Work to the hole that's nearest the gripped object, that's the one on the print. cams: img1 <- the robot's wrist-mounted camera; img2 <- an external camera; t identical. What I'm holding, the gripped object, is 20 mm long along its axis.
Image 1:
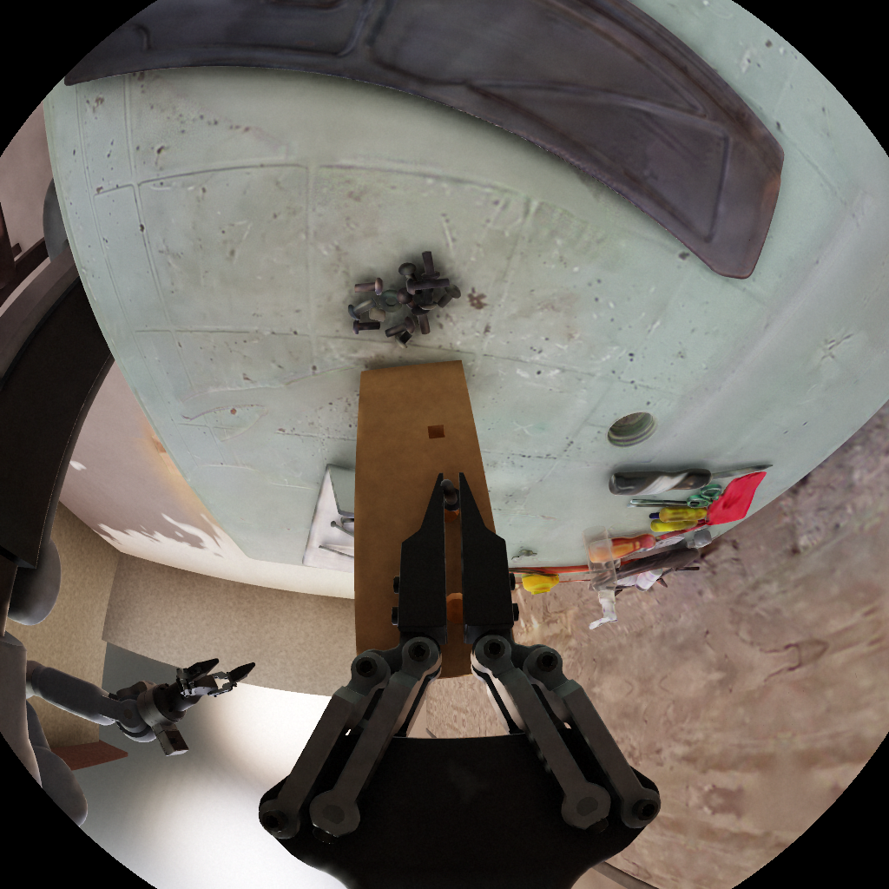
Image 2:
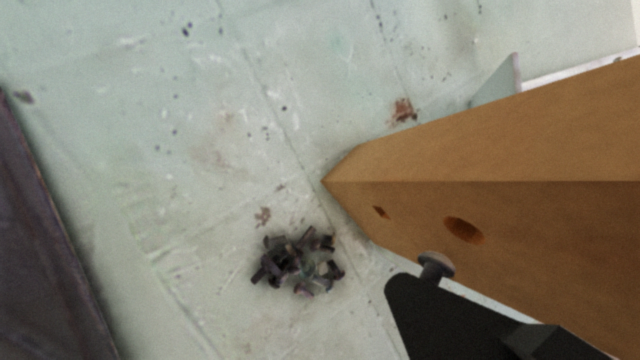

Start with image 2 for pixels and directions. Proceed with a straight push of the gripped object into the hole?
No. Swing the gripped object's rear end 9.9° left and 8.4° to the far side, pivoting on its leading end. Move the gripped object 3 mm to the far side. Then guide it straight in.
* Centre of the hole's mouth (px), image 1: (445, 509)
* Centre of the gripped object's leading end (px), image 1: (451, 500)
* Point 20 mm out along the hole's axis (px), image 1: (443, 487)
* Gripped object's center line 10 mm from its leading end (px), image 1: (451, 493)
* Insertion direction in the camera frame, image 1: [0.04, 0.59, 0.81]
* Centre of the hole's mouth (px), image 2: (462, 230)
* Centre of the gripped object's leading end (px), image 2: (438, 258)
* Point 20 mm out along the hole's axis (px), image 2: (421, 284)
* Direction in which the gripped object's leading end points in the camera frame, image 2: [0.60, -0.67, 0.43]
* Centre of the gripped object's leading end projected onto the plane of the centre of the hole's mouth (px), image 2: (464, 225)
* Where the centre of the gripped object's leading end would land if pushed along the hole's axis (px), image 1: (452, 513)
